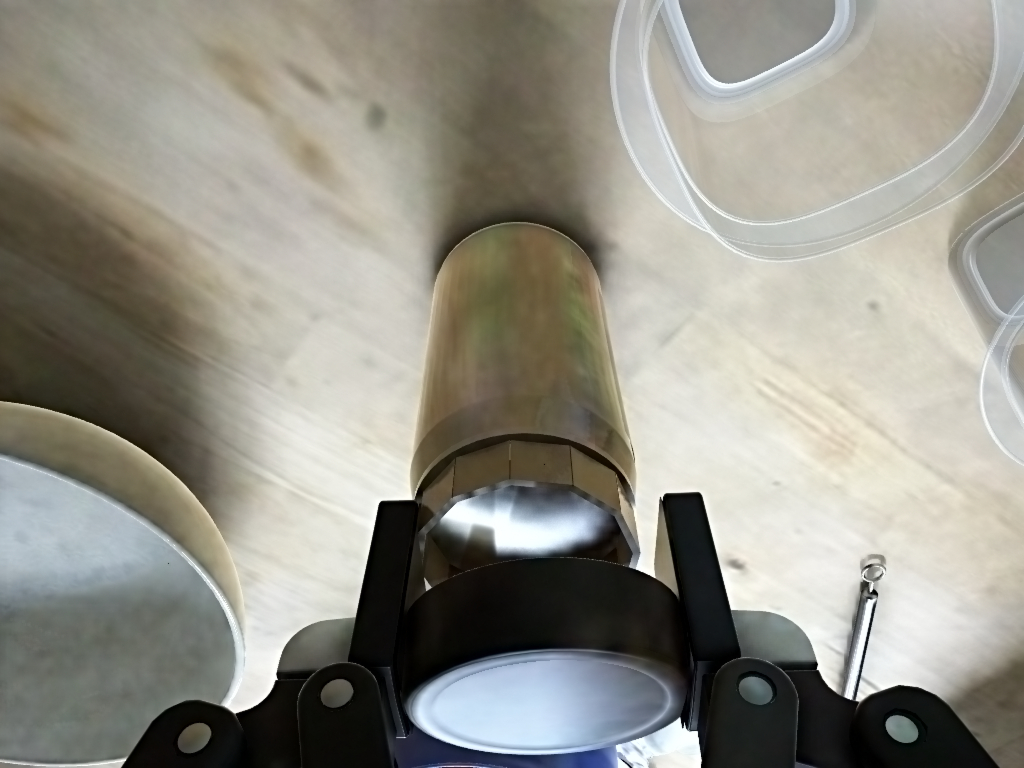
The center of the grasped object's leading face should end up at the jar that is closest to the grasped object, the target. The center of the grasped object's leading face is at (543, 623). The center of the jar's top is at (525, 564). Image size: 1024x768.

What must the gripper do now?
Tilt the grasped object's tail end 12° towards the camera, pivoting on its leading end. Move the grasped object 3.1 mm left. Then slide it straight on.

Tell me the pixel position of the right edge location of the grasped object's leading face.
(682, 617)

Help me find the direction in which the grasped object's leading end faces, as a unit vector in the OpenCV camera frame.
[-0.03, -0.73, 0.68]

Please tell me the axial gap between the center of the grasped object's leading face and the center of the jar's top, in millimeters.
13.6 mm

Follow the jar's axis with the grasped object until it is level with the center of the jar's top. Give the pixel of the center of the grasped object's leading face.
(541, 564)

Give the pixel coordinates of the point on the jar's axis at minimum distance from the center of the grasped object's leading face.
(525, 623)
